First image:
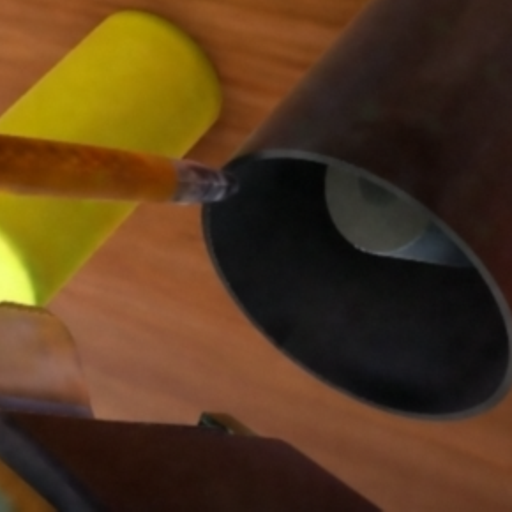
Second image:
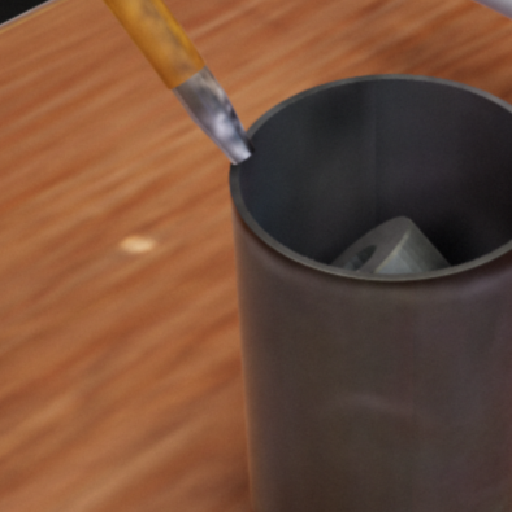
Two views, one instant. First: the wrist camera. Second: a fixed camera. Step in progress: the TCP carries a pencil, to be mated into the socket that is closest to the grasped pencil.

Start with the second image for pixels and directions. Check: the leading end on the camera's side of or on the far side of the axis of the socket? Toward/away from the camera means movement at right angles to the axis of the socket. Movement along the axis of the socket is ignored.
camera's side
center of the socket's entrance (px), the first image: (380, 182)
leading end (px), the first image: (228, 186)
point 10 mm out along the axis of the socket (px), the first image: (329, 171)
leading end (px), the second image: (244, 157)
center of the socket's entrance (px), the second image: (356, 262)
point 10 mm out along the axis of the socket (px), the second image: (308, 208)
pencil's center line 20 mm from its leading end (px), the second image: (155, 30)
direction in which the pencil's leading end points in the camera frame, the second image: [0.57, 0.80, 0.21]
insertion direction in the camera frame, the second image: [0.65, 0.72, 0.22]
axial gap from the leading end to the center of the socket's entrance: 22.2 mm
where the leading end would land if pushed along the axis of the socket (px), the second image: (354, 280)
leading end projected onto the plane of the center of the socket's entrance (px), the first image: (346, 207)
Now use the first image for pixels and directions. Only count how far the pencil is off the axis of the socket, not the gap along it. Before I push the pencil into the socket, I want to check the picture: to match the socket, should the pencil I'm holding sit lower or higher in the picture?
higher
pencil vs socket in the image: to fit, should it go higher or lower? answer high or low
high
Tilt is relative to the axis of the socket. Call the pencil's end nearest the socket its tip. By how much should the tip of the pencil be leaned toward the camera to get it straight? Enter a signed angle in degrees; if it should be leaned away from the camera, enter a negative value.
6°
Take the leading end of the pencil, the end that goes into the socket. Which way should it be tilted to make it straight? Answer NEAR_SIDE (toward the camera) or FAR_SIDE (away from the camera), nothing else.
NEAR_SIDE
